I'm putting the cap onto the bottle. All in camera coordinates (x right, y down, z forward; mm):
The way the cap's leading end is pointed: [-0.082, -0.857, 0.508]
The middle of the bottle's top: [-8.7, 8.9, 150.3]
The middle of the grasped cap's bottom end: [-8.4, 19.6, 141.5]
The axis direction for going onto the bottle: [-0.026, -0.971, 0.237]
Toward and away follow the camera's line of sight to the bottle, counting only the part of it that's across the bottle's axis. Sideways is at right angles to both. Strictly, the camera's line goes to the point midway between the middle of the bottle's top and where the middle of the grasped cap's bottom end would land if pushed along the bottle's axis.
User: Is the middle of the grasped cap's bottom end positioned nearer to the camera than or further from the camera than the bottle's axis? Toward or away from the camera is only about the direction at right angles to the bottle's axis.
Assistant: Nearer
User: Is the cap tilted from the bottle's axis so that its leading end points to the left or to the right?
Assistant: Left
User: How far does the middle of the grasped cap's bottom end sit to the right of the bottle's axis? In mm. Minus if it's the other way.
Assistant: 0
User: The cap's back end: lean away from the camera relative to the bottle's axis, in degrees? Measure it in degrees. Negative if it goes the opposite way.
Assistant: -17
